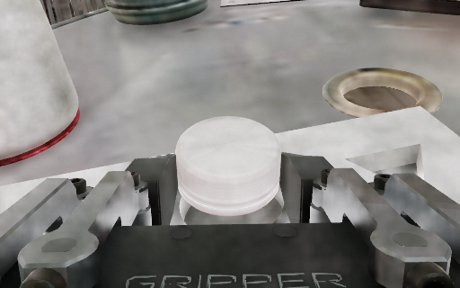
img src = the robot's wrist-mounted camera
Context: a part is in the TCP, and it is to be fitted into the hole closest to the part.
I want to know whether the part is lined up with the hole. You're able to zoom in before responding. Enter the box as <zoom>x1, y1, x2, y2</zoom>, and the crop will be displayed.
<zoom>150, 88, 350, 288</zoom>
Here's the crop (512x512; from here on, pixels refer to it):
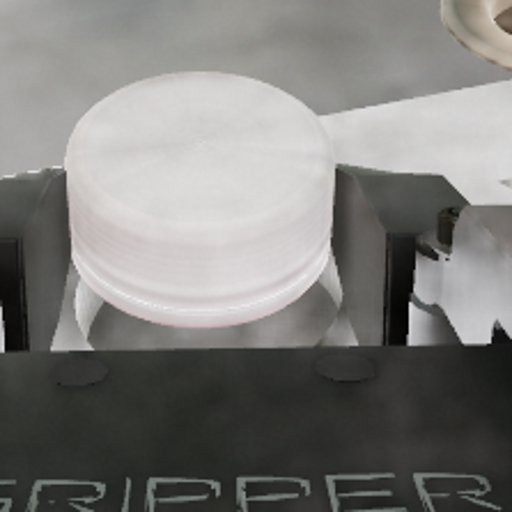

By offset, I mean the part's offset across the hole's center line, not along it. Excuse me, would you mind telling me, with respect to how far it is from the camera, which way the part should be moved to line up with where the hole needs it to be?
Nearer the camera

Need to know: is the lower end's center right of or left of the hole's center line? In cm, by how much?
0.0 cm

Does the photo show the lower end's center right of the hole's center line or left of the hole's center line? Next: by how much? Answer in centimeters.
0.0 cm

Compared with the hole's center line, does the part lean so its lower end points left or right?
left

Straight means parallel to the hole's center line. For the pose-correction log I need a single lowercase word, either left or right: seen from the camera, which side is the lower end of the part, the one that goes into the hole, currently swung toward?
left

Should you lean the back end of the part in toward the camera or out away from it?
away

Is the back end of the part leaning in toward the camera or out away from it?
toward

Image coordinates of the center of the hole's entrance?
[208, 284]

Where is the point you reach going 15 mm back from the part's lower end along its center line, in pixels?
[200, 160]

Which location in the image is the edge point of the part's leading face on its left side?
[69, 238]

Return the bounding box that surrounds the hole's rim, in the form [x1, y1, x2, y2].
[76, 201, 342, 388]

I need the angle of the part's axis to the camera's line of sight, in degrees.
47 degrees

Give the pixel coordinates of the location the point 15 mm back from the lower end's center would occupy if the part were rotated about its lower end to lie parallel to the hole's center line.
[191, 156]

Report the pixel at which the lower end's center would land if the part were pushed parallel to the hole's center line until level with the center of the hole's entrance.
[203, 260]

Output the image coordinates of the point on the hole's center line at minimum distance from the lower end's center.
[204, 254]
